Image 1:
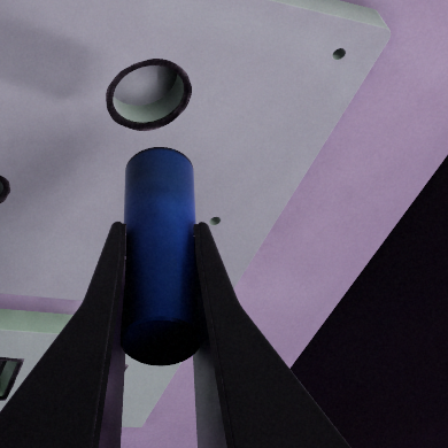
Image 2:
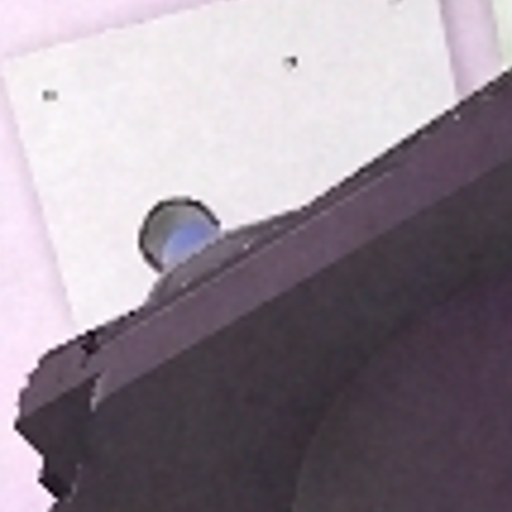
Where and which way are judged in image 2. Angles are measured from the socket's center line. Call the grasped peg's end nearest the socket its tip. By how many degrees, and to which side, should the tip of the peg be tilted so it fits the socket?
7.2° to the right
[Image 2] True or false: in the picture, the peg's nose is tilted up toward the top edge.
True
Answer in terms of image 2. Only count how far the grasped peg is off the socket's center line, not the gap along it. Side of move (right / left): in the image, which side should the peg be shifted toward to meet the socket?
Left
